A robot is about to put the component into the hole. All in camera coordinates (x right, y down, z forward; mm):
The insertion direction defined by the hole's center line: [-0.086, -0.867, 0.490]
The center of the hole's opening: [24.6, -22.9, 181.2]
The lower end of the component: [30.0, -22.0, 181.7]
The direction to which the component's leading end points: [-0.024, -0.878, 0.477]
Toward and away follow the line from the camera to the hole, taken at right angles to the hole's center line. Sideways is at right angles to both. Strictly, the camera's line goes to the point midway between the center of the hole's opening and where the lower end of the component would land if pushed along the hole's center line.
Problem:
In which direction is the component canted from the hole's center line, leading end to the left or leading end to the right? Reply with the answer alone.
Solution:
right
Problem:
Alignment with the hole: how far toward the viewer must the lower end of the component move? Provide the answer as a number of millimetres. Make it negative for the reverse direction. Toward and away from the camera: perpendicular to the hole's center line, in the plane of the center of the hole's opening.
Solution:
2.2
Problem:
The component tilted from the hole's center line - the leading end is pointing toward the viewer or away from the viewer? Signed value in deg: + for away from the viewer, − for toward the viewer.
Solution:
0
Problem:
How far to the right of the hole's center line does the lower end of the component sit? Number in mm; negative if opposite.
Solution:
5.0
